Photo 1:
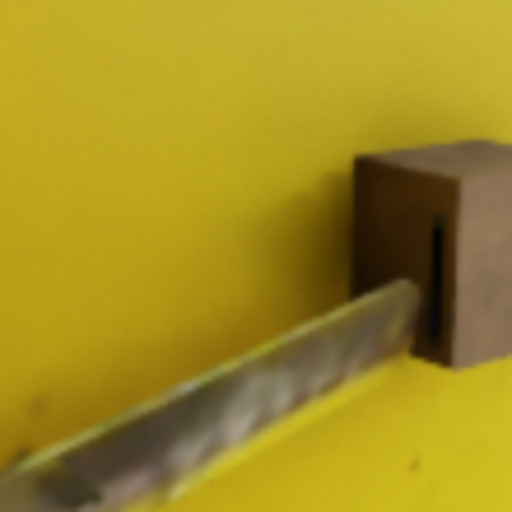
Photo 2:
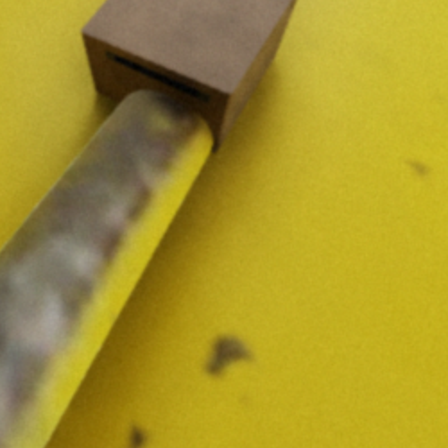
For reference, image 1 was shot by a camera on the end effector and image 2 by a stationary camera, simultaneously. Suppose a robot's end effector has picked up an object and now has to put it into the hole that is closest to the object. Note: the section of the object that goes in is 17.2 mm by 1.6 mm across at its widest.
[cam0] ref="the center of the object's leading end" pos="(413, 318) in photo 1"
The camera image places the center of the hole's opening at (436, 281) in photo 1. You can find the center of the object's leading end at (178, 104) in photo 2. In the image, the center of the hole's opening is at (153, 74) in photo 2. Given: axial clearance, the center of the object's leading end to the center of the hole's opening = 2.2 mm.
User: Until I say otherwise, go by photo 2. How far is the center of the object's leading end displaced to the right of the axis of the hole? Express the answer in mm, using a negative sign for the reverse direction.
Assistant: +7
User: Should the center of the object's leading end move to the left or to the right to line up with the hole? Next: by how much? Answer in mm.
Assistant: left, 7 mm
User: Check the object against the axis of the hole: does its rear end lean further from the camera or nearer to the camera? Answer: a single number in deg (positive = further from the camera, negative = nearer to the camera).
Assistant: -15
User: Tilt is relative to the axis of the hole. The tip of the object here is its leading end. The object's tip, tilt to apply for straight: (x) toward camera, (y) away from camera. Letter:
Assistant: x
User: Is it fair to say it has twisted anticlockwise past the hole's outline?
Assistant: No
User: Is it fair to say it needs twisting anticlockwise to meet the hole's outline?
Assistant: Yes
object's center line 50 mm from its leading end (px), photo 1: (220, 418)
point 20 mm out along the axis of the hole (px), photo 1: (342, 301)
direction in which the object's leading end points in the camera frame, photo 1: [0.55, -0.23, 0.80]
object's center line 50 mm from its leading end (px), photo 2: (13, 337)
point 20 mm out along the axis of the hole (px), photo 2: (97, 150)
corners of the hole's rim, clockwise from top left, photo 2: (113, 54), (198, 91), (197, 97), (114, 60)
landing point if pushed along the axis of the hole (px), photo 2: (184, 96)
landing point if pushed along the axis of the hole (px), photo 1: (423, 316)
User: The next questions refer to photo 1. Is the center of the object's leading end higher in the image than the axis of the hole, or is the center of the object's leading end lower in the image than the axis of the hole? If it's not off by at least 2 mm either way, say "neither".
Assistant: lower
